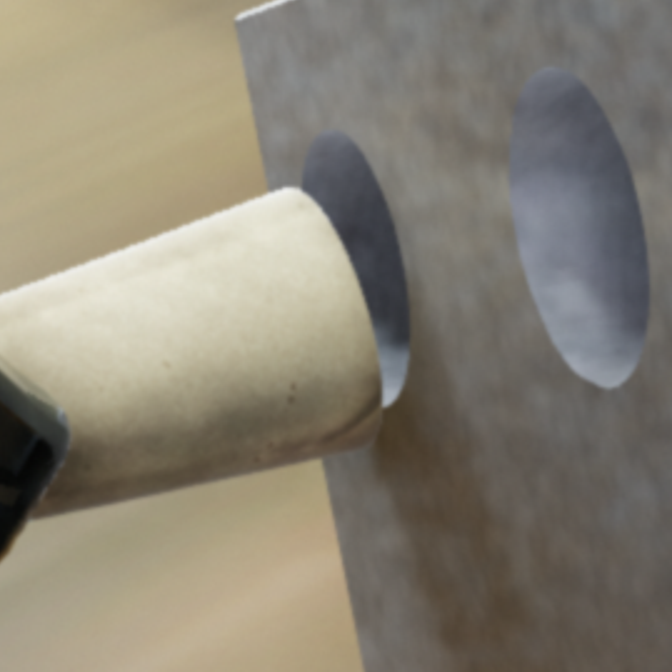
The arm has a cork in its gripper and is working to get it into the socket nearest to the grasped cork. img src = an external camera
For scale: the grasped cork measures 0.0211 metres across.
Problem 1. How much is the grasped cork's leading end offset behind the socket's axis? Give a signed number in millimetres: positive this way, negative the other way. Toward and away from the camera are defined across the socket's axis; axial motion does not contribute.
-2

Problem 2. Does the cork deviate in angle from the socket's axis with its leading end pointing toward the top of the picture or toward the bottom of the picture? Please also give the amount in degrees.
up, 5 deg

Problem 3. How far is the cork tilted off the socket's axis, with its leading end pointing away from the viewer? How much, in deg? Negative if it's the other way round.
-2

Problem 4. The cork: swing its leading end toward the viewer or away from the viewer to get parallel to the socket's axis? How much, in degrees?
away, 2 deg
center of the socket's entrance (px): [353, 268]
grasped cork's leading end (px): [328, 317]
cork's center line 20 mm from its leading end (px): [87, 388]
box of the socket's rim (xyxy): [301, 128, 409, 405]
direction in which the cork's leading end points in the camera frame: [0.94, -0.27, 0.20]
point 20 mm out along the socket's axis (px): [112, 316]
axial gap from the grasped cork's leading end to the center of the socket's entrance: 4 mm
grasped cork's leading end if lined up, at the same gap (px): [311, 276]
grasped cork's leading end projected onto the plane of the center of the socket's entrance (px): [370, 308]
